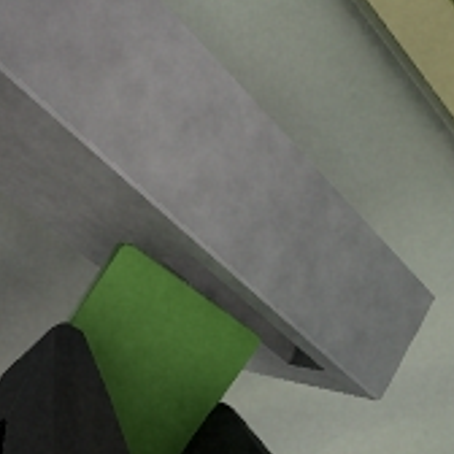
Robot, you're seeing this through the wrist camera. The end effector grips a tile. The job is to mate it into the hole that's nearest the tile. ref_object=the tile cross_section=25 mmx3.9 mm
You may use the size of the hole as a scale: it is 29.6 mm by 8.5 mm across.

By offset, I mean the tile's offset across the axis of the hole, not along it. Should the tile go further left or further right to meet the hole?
right

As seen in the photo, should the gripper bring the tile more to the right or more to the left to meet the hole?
It should bring it more to the right.

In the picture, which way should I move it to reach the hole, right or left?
right

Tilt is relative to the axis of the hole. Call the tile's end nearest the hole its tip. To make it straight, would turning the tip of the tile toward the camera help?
No

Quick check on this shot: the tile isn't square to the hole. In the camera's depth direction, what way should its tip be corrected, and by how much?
Away from the camera, 13°

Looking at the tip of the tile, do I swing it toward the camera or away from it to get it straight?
Away

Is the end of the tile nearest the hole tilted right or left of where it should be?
right

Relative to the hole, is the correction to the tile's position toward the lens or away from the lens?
Away from the lens

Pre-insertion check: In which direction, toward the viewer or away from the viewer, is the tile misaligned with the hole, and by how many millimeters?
Toward the viewer, 4.8 mm

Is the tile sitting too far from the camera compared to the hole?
No
